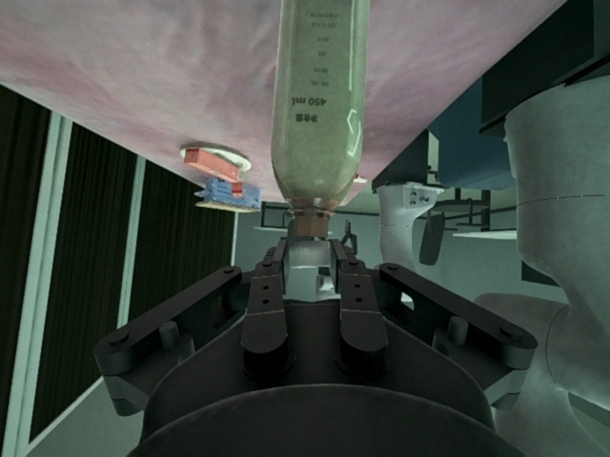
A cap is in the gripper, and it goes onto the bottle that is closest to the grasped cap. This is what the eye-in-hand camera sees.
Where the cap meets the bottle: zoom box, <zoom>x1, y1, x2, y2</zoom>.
<zoom>260, 200, 360, 300</zoom>
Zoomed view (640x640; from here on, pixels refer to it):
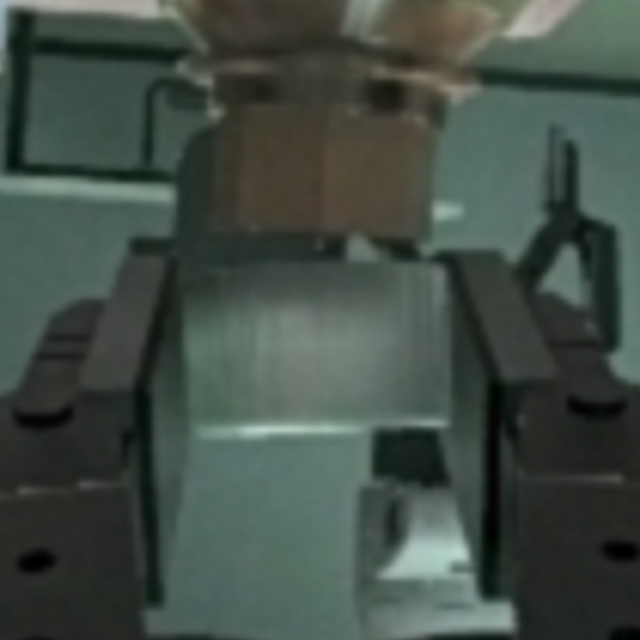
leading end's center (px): [315, 277]
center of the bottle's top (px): [320, 235]
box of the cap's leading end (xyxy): [183, 259, 447, 291]
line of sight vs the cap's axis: 84°
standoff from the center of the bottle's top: 4.4 mm
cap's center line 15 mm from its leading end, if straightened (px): [305, 416]
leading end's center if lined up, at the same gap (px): [317, 277]
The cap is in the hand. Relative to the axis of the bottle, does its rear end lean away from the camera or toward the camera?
toward
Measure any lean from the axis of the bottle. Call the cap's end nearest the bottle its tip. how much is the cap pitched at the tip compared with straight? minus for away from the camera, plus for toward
-7°
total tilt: 9°
